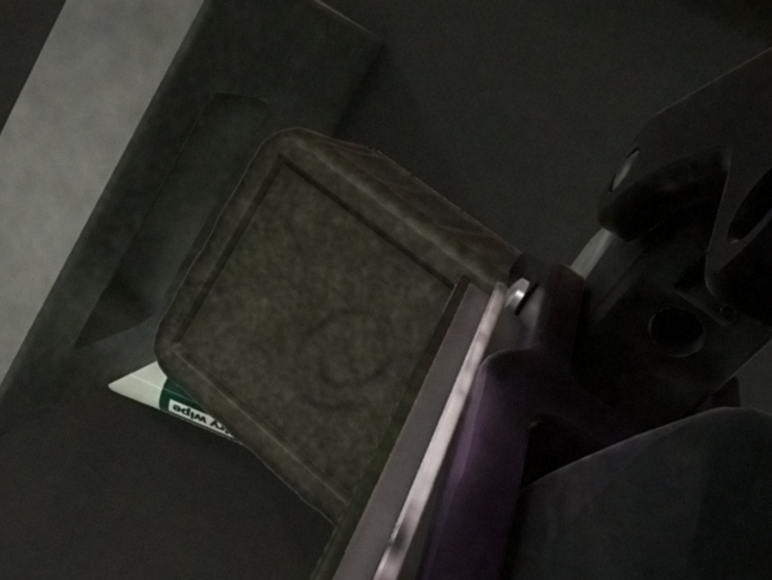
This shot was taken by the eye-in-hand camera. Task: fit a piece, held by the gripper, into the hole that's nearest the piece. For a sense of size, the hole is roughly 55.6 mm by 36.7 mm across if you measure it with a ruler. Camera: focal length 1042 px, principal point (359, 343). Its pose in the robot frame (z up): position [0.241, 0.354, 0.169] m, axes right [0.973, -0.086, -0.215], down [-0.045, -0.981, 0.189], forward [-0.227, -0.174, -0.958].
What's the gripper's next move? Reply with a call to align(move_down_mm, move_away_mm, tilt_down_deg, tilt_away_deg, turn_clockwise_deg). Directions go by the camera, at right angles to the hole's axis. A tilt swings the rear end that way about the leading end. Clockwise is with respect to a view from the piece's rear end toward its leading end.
align(4.3, 10.2, -5, 16, 1)
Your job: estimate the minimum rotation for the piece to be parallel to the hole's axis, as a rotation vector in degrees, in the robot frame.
[10, 13, 0]
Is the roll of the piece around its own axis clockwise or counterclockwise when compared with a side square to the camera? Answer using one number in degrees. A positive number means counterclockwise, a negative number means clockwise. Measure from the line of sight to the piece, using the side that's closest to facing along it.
+16
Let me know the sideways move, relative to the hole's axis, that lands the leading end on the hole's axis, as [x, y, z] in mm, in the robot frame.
[-4.1, -5.5, -8.7]
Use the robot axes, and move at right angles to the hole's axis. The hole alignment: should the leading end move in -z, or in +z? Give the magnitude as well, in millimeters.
9 mm -z
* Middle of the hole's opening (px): (177, 219)
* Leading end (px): (251, 241)
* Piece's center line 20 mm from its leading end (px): (329, 303)
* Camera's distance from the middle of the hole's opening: 20.8 cm
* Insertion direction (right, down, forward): [-0.83, -0.55, 0.08]
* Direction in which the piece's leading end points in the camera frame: [-0.73, -0.59, 0.35]
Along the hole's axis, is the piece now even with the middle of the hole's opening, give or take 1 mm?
No
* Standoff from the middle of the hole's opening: 17 mm
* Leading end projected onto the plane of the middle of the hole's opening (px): (176, 192)
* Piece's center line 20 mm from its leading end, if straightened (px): (341, 300)
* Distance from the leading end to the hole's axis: 11 mm
